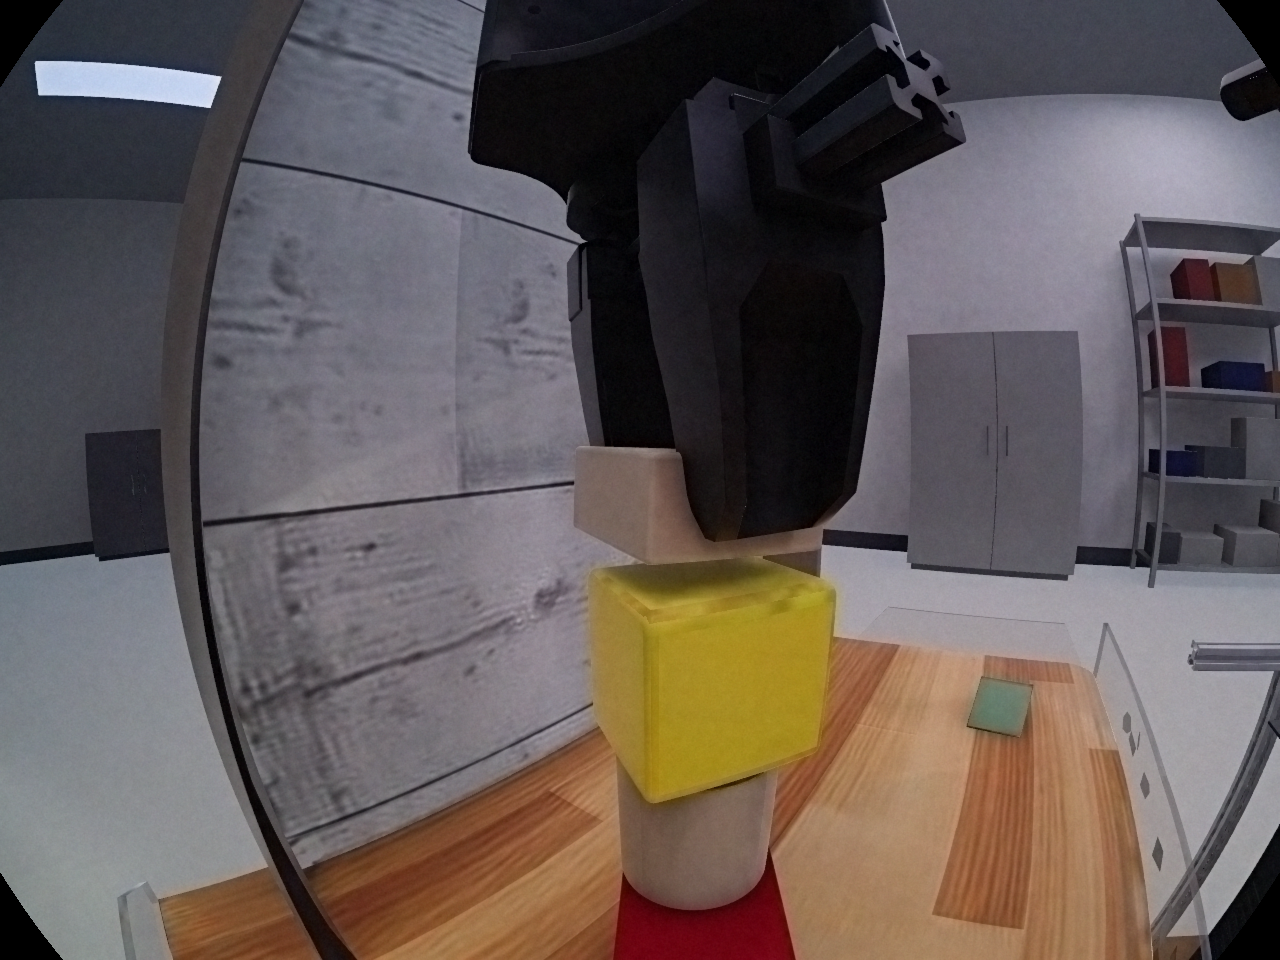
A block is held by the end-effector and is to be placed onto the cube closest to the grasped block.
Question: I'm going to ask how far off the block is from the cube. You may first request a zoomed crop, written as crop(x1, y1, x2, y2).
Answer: crop(530, 370, 960, 800)
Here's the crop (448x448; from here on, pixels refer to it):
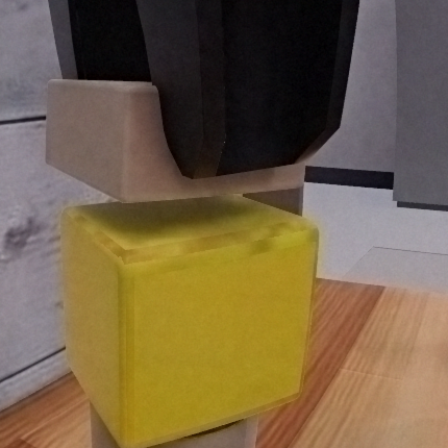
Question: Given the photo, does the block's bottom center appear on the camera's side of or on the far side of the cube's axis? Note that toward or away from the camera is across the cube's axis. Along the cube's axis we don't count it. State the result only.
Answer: Far side
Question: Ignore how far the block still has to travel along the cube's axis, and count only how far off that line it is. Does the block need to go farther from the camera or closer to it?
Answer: Closer to the camera, by 4.1 mm.
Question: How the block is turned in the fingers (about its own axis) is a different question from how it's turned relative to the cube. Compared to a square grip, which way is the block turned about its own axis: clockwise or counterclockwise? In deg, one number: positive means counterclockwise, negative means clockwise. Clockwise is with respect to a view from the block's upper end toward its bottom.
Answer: 6
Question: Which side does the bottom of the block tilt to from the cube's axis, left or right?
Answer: Left
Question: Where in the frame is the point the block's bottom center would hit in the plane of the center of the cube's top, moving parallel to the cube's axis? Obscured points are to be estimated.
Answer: (167, 205)
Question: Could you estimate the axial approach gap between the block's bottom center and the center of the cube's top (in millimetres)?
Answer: 4.4 mm
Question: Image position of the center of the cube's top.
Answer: (183, 212)
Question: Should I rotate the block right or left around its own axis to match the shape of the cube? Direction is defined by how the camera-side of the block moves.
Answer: Left
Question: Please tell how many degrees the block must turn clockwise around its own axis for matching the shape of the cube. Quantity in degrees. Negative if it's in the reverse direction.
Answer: 5
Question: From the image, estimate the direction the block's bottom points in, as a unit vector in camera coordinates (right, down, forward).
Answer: [-0.04, 1.00, 0.06]
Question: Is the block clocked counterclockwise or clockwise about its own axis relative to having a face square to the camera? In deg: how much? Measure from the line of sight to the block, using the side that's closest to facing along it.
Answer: Counterclockwise, 31°
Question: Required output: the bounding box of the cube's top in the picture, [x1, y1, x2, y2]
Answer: [60, 184, 323, 255]
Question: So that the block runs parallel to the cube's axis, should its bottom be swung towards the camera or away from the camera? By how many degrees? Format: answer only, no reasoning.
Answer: Away, 1°
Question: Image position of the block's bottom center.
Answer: (167, 177)
